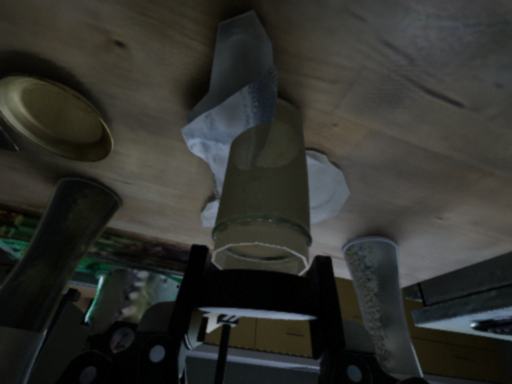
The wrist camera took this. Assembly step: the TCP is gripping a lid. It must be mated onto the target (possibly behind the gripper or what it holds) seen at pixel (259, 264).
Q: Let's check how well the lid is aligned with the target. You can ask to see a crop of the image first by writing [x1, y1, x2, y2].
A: [180, 194, 370, 384]
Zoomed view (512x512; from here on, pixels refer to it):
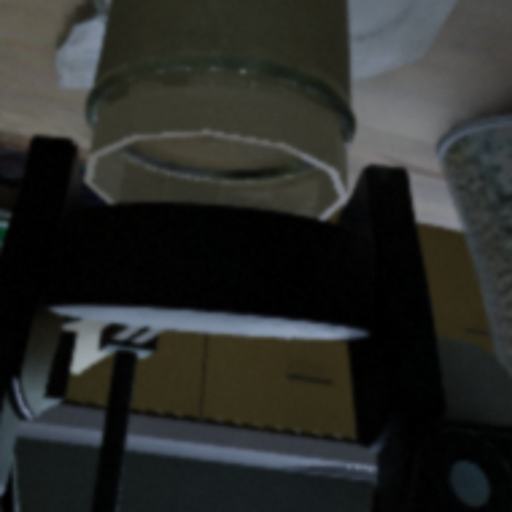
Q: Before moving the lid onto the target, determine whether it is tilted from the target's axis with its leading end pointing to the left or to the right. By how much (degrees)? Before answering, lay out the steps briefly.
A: Leading end at [213, 234]
10 mm back along its center line: [208, 301]
If it were straight, that would be at [208, 300]
The difference has a component of 0.4 px to the right
At about 6.44 px/mm, that's 0.4 / 6.44 = 0.1 mm
Its rear end leans asin(0.1 / 10) = 1° that way, so its leading end points to the left
Answer: Left, 1 degree
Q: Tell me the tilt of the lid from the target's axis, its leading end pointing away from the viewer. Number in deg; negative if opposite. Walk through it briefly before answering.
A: Leading end at [213, 234]
10 mm back along its center line: [208, 301]
If it were straight, that would be at [208, 300]
The difference has a component of 2.1 px away from the viewer
At about 1.57 px/mm, that's 2.1 / 1.57 = 1.3 mm
Its rear end leans asin(1.3 / 10) = 7° that way, so its leading end points toward the viewer
Answer: -7
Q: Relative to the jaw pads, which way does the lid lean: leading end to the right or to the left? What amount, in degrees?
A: 0 degrees
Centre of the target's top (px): [213, 189]
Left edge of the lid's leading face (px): [59, 221]
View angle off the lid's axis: 80 degrees
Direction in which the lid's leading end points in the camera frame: [0.08, -0.87, 0.49]
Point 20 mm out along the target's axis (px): [203, 317]
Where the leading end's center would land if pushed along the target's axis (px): [216, 190]
